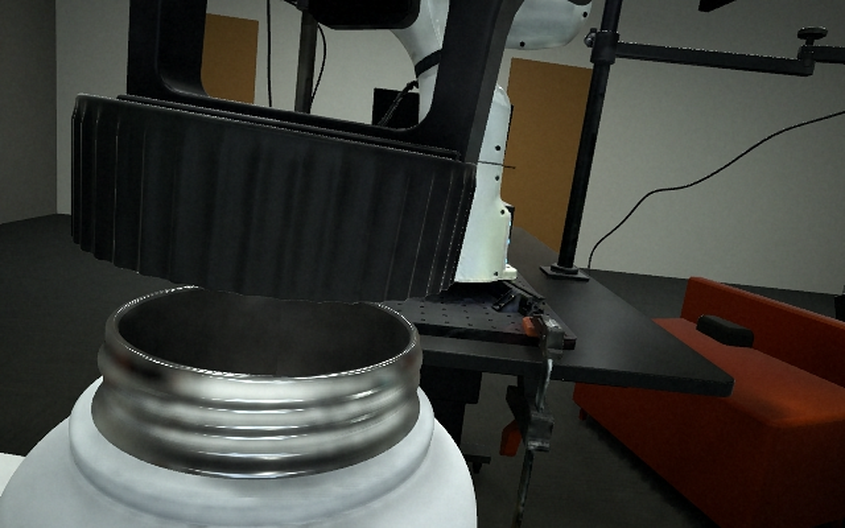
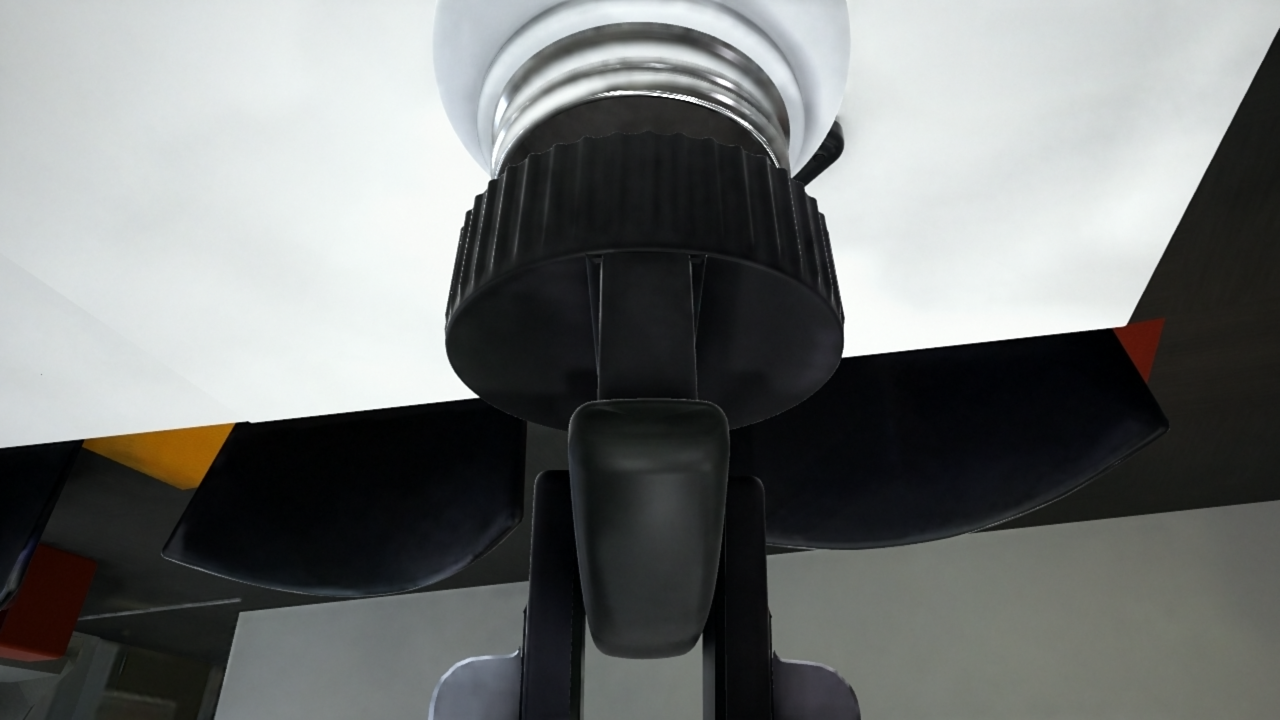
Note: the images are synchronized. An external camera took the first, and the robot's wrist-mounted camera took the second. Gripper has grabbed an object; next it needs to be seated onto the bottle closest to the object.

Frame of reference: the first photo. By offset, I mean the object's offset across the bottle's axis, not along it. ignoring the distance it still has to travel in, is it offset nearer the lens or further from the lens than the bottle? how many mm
further from the lens, 1.0 mm

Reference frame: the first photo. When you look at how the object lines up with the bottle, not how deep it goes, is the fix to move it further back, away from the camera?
No

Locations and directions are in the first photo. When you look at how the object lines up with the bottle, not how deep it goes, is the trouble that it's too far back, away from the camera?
Yes

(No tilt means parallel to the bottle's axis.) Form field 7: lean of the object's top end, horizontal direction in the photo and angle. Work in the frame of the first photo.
Right, 2.3°
